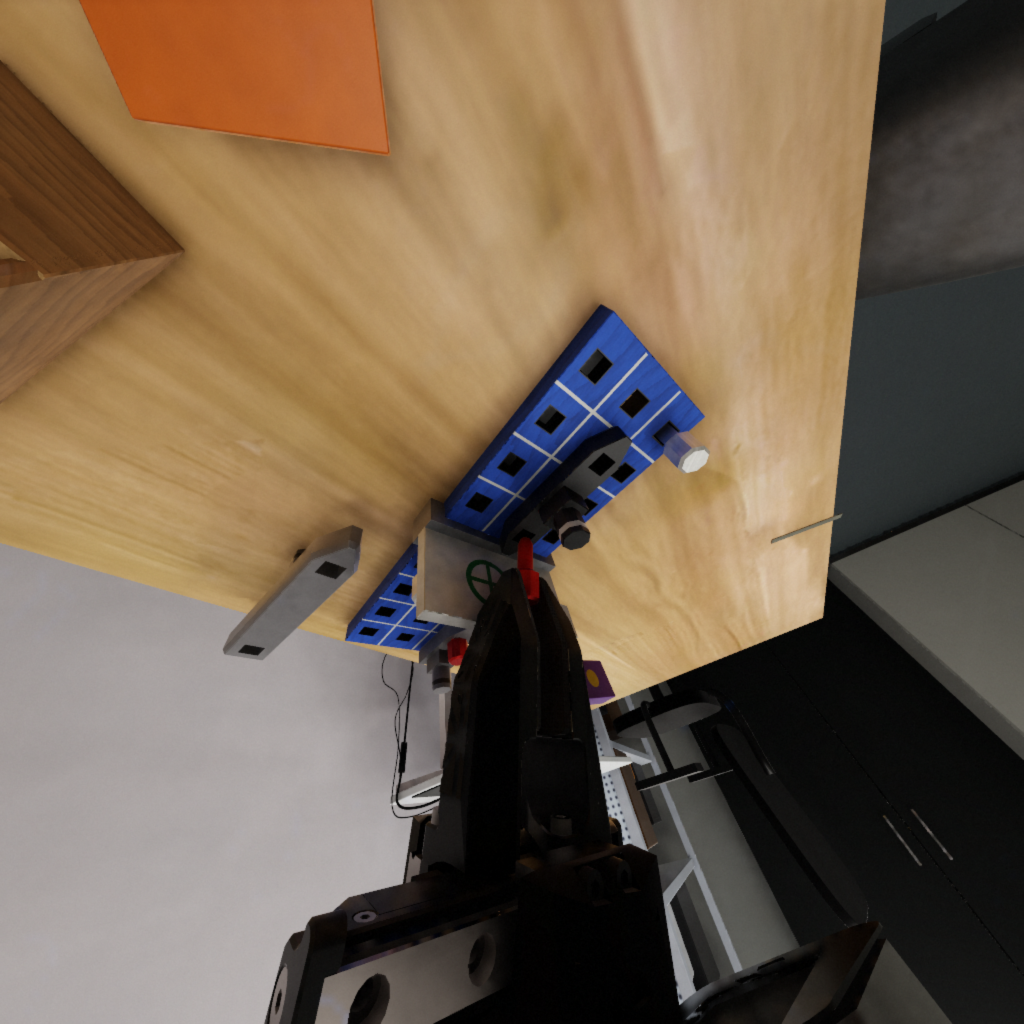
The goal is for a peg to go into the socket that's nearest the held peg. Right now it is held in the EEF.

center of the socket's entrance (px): (523, 537)
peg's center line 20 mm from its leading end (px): (524, 584)
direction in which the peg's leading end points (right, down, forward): [0.03, -0.84, 0.54]
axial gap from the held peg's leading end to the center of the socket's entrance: 1.6 mm
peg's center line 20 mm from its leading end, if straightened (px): (536, 577)
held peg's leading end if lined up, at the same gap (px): (524, 539)
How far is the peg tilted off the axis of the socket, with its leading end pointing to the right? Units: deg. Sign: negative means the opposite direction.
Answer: 15
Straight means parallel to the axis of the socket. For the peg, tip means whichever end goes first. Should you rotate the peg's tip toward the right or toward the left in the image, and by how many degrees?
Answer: Toward the left, 15°
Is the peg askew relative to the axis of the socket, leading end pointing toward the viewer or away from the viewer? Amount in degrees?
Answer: toward, 12 degrees
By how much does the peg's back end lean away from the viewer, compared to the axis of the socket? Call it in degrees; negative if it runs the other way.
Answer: 12
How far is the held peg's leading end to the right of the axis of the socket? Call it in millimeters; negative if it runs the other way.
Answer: 0.4
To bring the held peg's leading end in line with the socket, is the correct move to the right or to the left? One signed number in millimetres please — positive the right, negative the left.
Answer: -0.4
